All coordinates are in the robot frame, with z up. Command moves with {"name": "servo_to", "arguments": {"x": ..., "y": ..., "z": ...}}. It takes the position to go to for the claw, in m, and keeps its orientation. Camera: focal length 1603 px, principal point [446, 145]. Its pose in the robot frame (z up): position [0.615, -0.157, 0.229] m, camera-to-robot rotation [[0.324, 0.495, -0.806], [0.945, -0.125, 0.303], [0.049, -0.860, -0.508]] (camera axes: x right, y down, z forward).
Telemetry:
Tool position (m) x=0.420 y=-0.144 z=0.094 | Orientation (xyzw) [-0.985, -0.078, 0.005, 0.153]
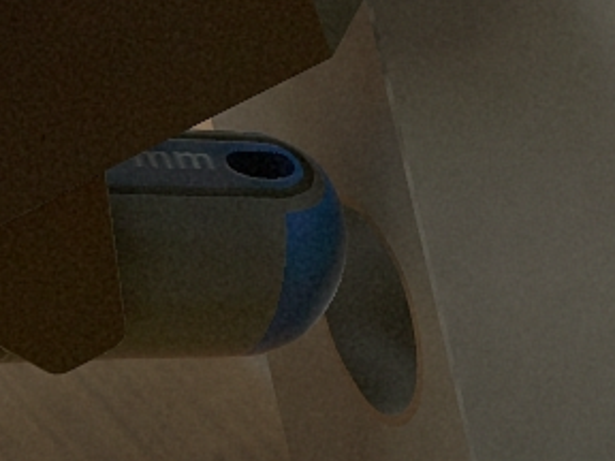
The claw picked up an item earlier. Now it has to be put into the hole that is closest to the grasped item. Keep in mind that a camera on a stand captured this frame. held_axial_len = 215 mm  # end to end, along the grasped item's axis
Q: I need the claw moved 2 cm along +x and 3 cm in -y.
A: {"name": "servo_to", "arguments": {"x": 0.440, "y": -0.174, "z": 0.094}}
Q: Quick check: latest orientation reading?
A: [-0.985, -0.078, 0.005, 0.153]
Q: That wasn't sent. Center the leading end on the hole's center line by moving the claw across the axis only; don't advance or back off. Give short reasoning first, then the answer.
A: Now at x=0.420 y=-0.144 z=0.094
Move by x=0.003 y=0.001 z=-0.012
x: 0.420 + 0.003 = 0.423
y: -0.144 + 0.001 = -0.143
z: 0.094 - 0.012 = 0.082
So: {"name": "servo_to", "arguments": {"x": 0.423, "y": -0.143, "z": 0.082}}
